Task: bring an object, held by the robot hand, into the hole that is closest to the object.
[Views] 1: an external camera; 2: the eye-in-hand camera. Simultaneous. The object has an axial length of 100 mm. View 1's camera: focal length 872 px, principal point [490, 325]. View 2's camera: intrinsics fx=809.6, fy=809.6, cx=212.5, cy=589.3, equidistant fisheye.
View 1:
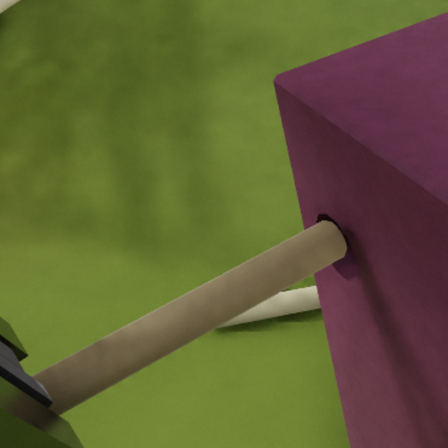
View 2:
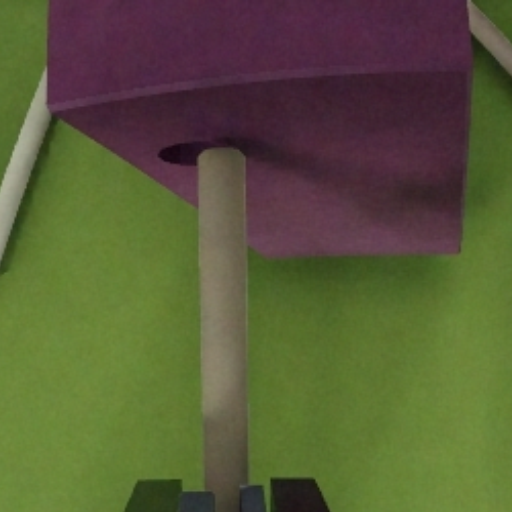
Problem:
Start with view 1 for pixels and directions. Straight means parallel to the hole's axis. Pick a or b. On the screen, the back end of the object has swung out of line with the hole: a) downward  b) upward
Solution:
a
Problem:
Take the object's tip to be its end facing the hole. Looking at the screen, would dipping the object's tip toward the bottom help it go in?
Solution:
Yes
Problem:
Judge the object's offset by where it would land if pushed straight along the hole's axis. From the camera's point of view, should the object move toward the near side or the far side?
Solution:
Toward the far side.
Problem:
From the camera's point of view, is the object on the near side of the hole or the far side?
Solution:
The near side.
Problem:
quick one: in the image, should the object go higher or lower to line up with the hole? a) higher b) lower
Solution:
b
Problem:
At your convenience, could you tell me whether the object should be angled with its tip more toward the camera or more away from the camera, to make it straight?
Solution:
Away
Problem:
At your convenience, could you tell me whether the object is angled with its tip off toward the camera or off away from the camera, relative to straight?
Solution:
Toward
